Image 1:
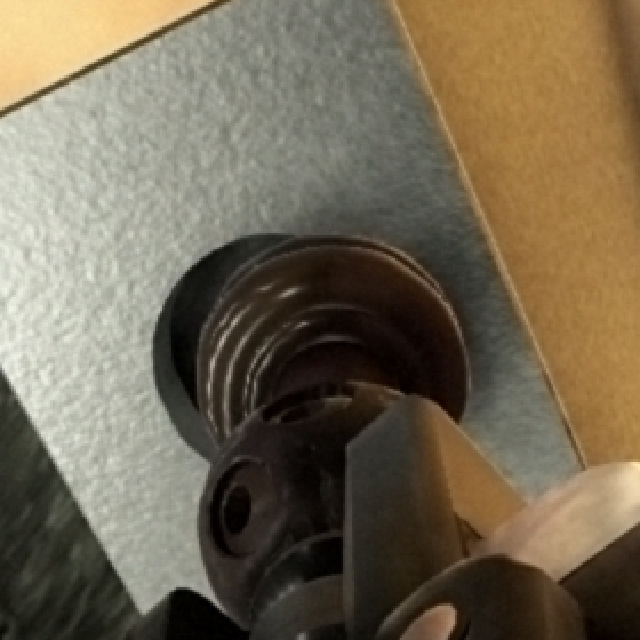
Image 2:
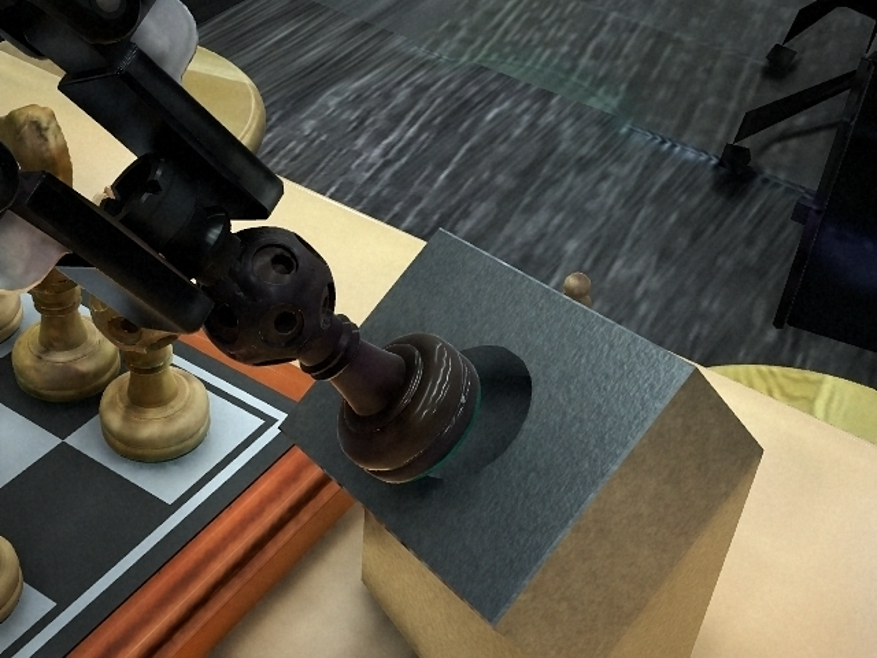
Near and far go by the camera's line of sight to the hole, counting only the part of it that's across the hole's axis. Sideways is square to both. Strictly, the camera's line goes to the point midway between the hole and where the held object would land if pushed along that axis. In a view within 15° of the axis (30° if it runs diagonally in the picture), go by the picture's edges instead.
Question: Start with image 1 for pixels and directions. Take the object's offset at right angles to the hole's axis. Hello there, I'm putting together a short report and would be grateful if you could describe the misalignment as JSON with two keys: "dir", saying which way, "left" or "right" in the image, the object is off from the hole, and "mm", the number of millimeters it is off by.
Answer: {"dir": "right", "mm": 6.6}
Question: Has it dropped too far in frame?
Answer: No
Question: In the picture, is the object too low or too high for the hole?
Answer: It's too high in the picture.
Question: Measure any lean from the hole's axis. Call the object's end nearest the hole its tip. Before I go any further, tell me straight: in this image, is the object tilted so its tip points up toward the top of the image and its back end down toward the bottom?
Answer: Yes
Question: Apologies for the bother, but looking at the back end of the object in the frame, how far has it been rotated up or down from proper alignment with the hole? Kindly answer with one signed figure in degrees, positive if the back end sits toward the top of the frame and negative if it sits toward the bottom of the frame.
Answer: -7°
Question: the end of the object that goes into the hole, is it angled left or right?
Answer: left
